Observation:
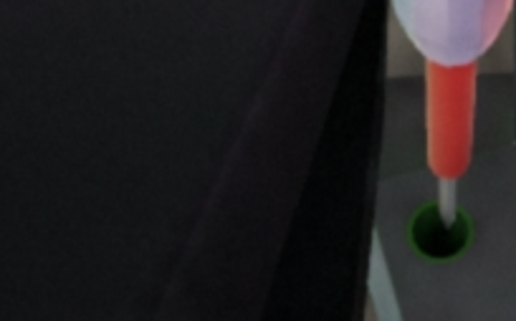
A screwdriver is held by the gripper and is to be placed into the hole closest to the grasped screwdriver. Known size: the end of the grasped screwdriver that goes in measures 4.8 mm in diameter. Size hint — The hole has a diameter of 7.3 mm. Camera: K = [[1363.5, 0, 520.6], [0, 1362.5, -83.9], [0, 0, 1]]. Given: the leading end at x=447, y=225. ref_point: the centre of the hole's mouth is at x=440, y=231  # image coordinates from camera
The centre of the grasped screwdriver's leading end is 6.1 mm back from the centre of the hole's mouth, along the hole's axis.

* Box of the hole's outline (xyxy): [412, 204, 468, 258]
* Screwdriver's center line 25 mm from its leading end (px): x=449, y=150
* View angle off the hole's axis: 22°
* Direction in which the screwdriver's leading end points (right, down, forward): [-0.05, 0.52, 0.85]
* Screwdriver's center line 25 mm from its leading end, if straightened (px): x=454, y=137
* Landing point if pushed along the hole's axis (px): x=446, y=243
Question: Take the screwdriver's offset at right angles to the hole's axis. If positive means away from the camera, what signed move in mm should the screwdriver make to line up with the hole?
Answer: +1.6 mm
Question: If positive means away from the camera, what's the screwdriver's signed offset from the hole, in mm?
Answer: -1.6 mm
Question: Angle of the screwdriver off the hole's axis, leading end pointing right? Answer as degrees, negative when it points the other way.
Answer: 1
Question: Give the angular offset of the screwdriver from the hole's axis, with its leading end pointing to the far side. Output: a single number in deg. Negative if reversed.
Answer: 3
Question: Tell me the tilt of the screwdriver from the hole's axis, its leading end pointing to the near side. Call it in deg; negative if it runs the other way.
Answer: -3
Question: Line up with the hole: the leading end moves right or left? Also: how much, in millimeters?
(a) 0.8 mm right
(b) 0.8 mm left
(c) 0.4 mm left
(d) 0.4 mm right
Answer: b
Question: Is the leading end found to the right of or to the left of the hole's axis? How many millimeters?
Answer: 0.8 mm right
